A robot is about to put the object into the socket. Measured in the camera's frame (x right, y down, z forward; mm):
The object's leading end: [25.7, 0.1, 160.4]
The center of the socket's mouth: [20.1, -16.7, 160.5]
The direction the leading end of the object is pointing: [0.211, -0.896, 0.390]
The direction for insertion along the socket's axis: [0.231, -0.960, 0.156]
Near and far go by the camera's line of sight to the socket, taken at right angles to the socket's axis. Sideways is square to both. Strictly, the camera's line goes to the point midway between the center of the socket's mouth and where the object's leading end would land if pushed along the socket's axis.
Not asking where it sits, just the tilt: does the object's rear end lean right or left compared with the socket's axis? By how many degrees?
Right, 2.0°
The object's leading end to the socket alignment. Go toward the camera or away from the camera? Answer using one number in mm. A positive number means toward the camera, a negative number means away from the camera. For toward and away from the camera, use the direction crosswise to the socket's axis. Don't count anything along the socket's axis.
4
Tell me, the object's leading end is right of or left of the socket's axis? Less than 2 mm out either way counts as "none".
Right
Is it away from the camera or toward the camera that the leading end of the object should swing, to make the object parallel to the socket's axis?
Toward
